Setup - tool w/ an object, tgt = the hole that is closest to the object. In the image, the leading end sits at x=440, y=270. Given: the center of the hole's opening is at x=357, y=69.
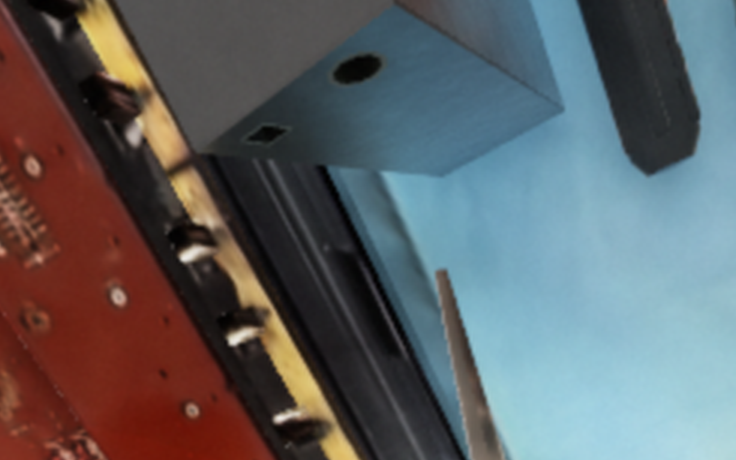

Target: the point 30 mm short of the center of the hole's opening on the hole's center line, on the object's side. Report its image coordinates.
x=447, y=282
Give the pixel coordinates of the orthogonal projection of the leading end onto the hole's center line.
x=442, y=270
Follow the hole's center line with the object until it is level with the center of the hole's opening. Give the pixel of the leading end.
x=353, y=64
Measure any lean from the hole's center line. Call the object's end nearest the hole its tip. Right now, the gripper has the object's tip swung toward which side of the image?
Right
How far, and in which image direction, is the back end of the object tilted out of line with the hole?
9° to the left
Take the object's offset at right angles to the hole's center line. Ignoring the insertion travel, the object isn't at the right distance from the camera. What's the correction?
Move it farther from the camera.
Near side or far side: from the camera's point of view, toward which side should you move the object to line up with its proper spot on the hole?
Far side
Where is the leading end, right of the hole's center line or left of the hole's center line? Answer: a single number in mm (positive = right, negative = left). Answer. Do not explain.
-0.2
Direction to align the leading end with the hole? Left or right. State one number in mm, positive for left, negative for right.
-0.2
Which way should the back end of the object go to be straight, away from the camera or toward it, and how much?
Away from the camera, 10 degrees.
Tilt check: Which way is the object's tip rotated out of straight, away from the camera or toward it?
The tip is rotated 10° away from the camera.
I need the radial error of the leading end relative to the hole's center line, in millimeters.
1.9
